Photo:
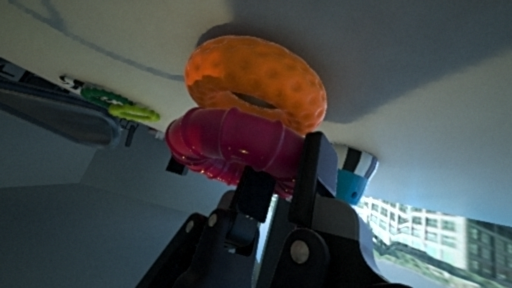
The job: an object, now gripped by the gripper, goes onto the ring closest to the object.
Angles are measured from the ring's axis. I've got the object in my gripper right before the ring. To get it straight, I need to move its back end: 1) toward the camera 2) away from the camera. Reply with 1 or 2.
2
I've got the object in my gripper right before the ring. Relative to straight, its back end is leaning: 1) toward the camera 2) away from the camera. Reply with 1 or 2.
1
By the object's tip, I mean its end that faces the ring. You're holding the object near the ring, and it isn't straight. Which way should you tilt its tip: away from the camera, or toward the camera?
toward
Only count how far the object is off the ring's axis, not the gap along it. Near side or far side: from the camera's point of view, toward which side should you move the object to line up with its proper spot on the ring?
Near side
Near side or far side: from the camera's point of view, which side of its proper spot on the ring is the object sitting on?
Far side
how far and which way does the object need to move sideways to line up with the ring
6.3 mm left
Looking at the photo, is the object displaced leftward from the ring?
No
